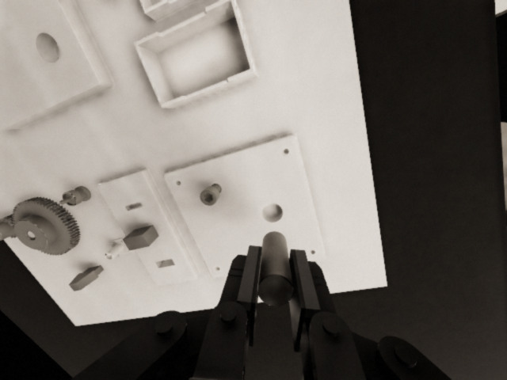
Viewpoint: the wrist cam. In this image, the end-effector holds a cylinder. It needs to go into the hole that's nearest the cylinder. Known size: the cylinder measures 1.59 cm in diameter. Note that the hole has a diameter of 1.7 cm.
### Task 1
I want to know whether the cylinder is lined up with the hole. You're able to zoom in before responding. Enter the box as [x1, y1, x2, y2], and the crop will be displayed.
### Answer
[200, 150, 370, 320]
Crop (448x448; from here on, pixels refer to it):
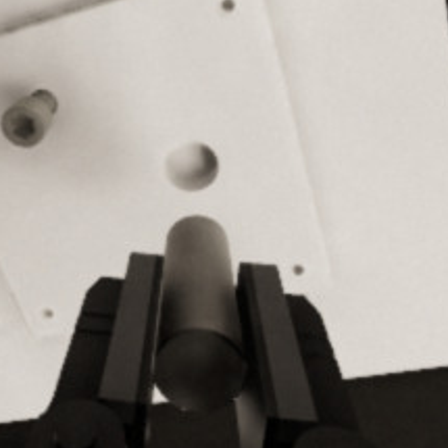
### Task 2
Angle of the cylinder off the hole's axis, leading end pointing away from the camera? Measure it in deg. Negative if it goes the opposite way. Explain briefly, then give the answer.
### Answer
If it were straight, the cylinder would be seen about 36° from end-on
It's seen about 25° from end-on
Its tail end leans 36 - 25 = 11° nearer to the camera, so its leading end points further from the camera
Answer: +11
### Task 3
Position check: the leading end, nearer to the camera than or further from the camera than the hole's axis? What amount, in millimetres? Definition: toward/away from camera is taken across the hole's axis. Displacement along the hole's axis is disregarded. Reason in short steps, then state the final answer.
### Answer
Leading end at [197, 243], hole at [190, 166]
Gap along the axis ≈ 33.3 mm
Pushed straight in, it lands at [200, 180]
Its miss has a component of 12.4 px further from the camera
Scale that way ≈ 2.84 px/mm
Offset = 12.4 / 2.84 = 4.4 mm
Answer: Further, 4.4 mm
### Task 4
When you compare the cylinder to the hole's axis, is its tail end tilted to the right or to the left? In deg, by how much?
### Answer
Right, 1 degree
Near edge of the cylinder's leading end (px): [198, 214]
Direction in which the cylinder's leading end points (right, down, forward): [0.09, -0.19, 0.98]
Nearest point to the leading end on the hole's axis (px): [184, 228]
